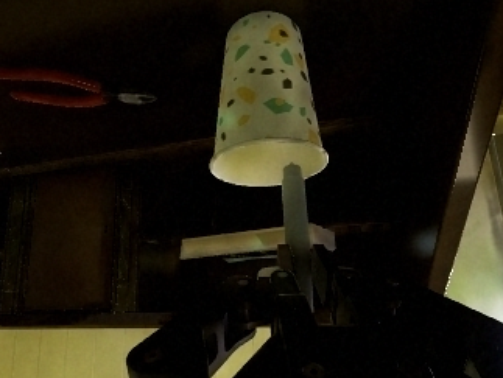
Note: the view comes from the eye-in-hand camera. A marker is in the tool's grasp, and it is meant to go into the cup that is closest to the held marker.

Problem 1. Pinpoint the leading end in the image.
(291, 162)
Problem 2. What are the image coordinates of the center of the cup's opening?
(269, 167)
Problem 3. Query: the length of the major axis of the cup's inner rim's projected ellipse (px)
112 px
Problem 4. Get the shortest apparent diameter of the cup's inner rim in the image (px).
41 px
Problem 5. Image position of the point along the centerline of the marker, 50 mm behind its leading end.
(295, 225)
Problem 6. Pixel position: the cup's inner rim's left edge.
(215, 171)
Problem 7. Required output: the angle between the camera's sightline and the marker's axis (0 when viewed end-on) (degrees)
53.8°
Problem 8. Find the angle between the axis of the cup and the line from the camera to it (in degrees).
69.0°
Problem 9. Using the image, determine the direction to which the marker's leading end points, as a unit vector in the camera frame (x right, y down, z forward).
[-0.02, -0.91, 0.41]
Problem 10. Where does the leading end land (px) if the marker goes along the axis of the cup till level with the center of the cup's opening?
(291, 162)
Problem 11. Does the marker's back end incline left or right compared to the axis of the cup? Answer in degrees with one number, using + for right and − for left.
-0.5
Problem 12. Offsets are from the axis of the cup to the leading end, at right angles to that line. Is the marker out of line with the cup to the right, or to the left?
right
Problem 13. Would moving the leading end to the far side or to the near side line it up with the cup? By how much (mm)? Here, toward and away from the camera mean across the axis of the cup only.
Hard to tell from this view: somewhere between 3.0 mm to the near side and 11.0 mm to the far side. I'd look again from closer, or from another side.
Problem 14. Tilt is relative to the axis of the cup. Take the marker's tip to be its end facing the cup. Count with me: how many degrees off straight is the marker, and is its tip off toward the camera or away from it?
14.5 degrees, away from the camera.
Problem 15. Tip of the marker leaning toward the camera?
No
